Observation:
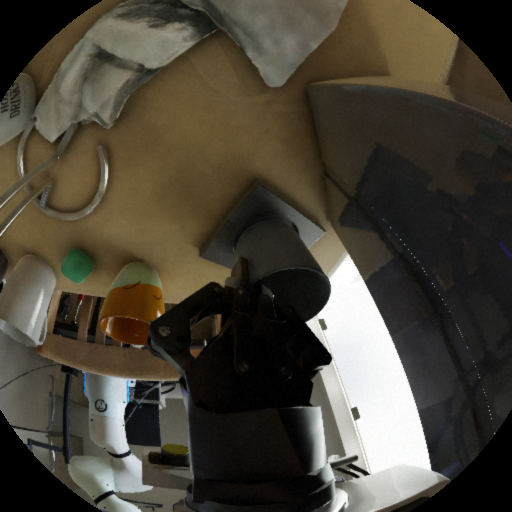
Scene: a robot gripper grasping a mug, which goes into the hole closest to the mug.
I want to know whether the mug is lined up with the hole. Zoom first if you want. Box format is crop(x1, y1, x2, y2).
crop(200, 170, 360, 330)
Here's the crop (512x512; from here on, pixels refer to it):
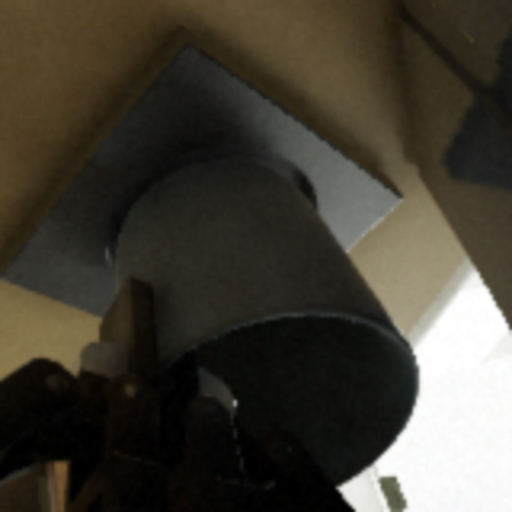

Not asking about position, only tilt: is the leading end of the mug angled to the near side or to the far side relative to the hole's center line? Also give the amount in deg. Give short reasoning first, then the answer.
If it were straight, the mug would be seen about 46° from end-on
It's seen about 36° from end-on
Its rear end leans 46 - 36 = 10° to the near side, so its leading end points to the far side
=> far side, 10°

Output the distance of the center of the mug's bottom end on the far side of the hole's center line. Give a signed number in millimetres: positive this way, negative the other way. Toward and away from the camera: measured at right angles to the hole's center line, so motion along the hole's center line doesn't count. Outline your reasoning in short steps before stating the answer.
Leading end at [218, 250], hole at [215, 236]
Gap along the axis ≈ 7.7 mm
Pushed straight in, it lands at [213, 237]
Its miss has a component of 0.5 px to the far side
Scale that way ≈ 1.84 px/mm
Offset = 0.5 / 1.84 = 0.3 mm
=> +0.3

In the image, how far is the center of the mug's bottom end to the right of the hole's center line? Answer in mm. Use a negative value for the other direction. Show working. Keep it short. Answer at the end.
Leading end at [218, 250], hole at [215, 236]
Gap along the axis ≈ 7.7 mm
Pushed straight in, it lands at [213, 237]
Its miss has a component of 1.4 px left
Scale that way ≈ 2.57 px/mm
Offset = 1.4 / 2.57 = 0.5 mm
=> -0.5

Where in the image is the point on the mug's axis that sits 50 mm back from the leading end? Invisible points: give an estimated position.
[247, 338]

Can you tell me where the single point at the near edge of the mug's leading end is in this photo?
[188, 165]

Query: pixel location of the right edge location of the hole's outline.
[317, 200]

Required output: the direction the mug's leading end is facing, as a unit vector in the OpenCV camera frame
[-0.14, -0.59, 0.79]

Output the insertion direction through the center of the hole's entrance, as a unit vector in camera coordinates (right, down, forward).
[-0.19, -0.70, 0.69]
